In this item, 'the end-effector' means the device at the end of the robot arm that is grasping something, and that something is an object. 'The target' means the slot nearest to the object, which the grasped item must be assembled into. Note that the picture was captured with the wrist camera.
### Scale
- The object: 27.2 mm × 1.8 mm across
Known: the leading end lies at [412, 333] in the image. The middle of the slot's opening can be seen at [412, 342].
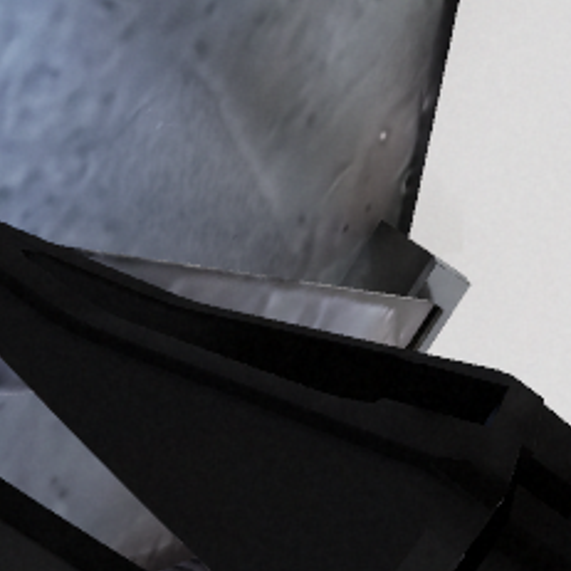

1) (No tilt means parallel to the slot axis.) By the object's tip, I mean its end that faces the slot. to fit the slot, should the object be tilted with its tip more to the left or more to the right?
left
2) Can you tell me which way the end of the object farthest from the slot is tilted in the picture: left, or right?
Left
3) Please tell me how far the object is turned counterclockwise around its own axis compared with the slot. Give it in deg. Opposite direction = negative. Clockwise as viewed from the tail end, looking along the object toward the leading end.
-1
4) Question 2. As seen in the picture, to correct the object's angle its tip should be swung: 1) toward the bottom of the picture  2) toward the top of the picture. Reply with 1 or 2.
2
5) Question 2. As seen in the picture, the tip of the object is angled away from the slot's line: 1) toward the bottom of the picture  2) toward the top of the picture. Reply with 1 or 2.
1
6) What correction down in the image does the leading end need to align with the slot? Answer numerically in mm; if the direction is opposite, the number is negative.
3.3
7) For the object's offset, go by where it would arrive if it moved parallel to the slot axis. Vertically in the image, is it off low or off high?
High
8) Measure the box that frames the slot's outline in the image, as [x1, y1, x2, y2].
[380, 300, 444, 384]
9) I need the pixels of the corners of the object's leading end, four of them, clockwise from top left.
[430, 301], [434, 304], [393, 365], [389, 362]
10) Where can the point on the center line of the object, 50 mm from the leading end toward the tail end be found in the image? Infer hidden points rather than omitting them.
[370, 332]
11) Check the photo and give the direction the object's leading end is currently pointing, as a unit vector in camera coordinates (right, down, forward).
[0.33, 0.01, 0.94]
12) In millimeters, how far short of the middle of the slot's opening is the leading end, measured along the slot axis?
Unclear from nearly end-on: roughly 0 to 15 mm. A look from the side would help.
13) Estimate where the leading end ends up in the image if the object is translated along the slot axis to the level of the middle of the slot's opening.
[412, 333]
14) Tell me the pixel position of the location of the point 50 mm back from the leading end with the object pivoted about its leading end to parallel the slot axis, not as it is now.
[416, 360]
